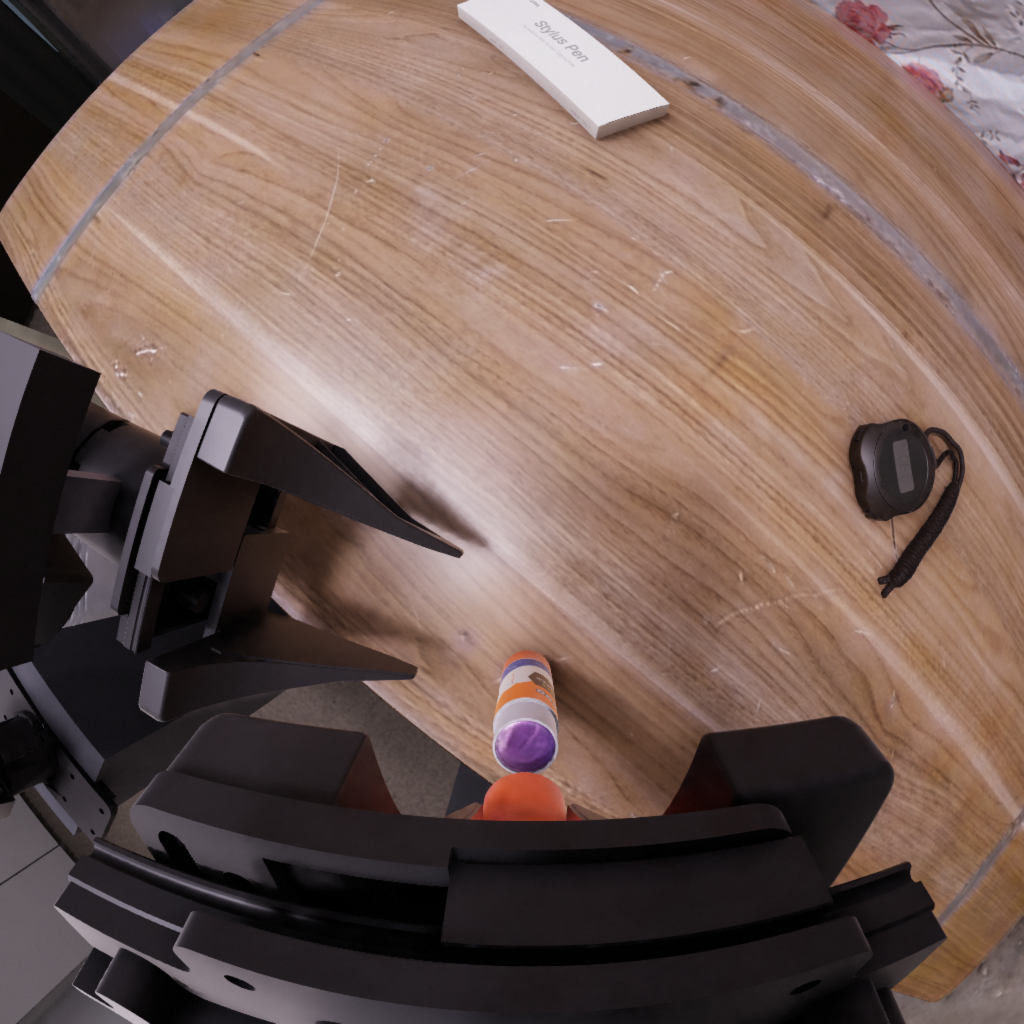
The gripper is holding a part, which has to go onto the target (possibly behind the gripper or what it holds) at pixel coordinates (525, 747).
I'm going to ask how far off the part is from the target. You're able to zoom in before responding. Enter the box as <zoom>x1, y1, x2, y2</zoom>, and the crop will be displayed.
<zoom>430, 670, 610, 850</zoom>
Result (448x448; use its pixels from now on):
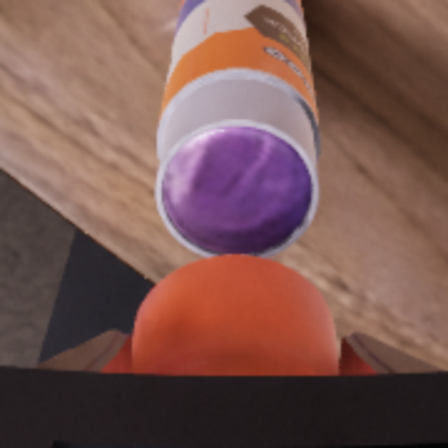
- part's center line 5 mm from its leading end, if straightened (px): (233, 358)
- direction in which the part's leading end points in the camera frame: [0.02, 0.03, 1.00]
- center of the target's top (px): (237, 194)
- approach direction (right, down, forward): [0.03, 0.01, 1.00]
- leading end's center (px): (234, 338)
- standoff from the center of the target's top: 24.3 mm
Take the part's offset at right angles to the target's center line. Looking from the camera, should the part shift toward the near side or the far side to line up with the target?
Near side
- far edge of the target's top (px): (236, 264)
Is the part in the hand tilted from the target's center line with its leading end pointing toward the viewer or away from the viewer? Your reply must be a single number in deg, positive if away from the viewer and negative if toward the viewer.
1
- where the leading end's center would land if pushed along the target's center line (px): (236, 256)
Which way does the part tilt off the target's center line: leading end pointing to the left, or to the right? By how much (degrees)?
1 degree left
